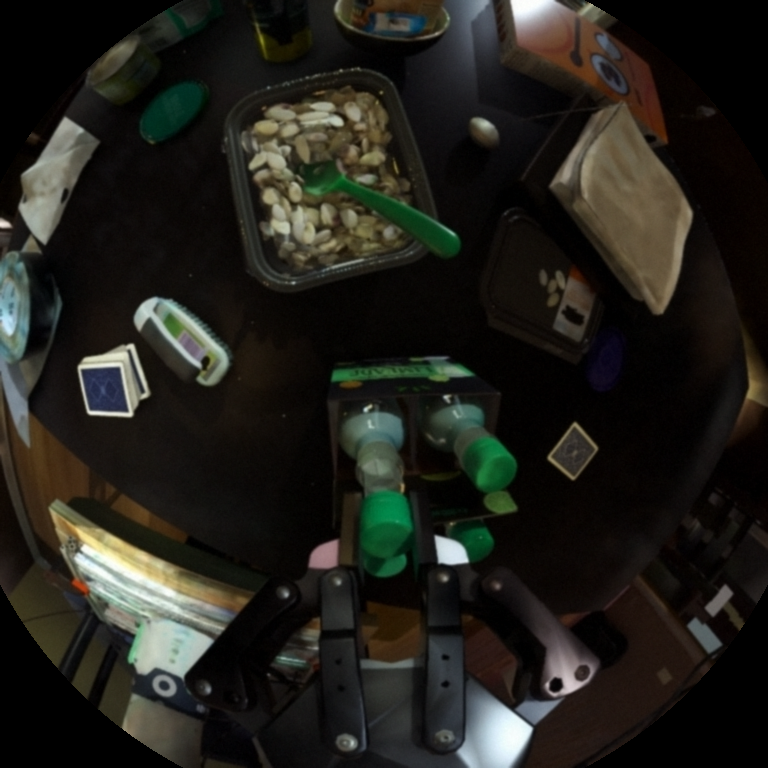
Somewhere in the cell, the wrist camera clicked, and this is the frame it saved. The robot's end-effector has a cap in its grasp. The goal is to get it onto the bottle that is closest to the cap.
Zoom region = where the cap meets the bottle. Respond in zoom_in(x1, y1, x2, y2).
zoom_in(330, 460, 430, 560)
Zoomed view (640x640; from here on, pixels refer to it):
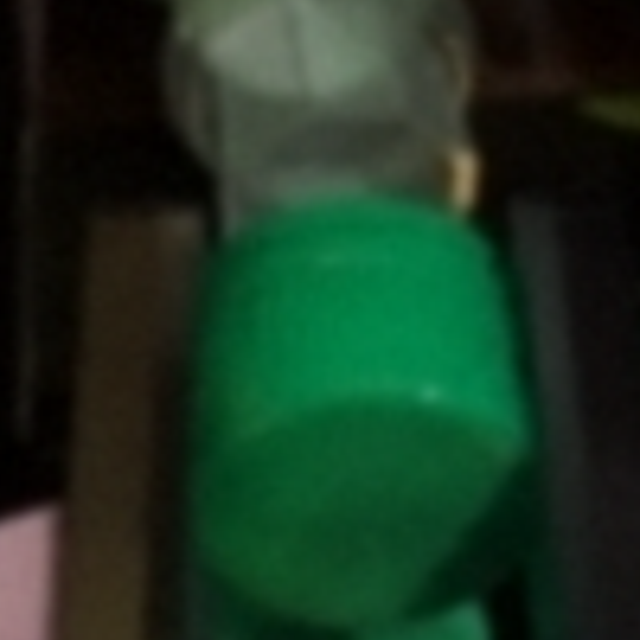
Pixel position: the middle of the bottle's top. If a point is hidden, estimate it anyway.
[349, 205]
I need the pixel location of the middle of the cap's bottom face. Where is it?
[353, 324]
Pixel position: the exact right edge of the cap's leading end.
[521, 299]
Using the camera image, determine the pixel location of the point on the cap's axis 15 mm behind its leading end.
[362, 470]
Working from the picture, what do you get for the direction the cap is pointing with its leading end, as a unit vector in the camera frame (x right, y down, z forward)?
[-0.04, -0.30, 0.95]
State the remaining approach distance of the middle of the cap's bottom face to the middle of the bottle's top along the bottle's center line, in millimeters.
10.4 mm
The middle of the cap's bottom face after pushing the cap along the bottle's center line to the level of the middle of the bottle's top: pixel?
[336, 237]
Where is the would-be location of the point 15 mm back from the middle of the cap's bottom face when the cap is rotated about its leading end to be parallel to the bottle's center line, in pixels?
[381, 467]
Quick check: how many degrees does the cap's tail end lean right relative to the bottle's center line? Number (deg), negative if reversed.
-5
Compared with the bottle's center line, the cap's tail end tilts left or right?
left
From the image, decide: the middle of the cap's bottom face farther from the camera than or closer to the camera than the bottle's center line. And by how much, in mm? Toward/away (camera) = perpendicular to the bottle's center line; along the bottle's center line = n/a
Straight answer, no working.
farther, 2.9 mm
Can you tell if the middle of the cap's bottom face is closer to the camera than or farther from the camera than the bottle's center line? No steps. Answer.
farther
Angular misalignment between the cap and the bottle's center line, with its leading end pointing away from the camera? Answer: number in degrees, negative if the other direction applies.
0
